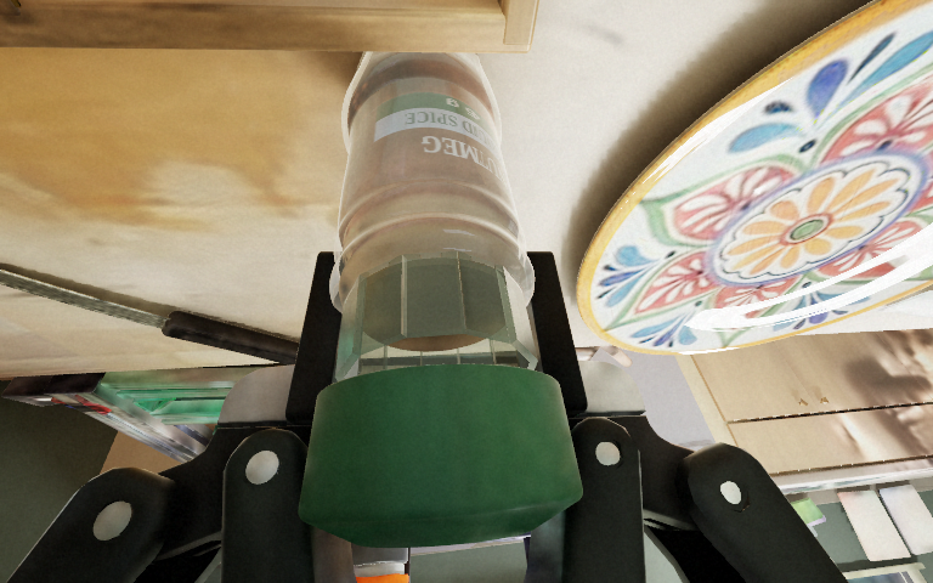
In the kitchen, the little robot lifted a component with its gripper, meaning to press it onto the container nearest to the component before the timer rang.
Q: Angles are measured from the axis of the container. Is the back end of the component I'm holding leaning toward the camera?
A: No.
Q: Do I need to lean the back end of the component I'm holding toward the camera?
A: Yes.
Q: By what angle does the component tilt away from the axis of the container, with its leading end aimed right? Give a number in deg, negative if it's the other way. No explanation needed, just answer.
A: 1
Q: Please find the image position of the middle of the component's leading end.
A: (441, 397)
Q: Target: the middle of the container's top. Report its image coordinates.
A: (439, 379)
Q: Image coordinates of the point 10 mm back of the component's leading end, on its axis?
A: (443, 461)
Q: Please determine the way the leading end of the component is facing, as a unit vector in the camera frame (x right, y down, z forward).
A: [-0.06, -0.88, 0.46]
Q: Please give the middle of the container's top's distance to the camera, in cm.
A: 6.7 cm
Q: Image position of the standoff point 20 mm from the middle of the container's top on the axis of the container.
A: (446, 510)
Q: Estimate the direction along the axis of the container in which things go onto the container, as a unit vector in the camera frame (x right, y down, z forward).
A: [-0.09, -0.81, 0.59]
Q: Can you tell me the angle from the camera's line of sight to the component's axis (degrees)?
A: 78
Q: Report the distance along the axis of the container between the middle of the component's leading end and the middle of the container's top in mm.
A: 3.3 mm
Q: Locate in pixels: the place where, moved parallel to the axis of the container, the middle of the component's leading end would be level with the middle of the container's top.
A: (440, 379)
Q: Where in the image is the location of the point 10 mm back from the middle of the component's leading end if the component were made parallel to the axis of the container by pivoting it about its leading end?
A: (445, 460)
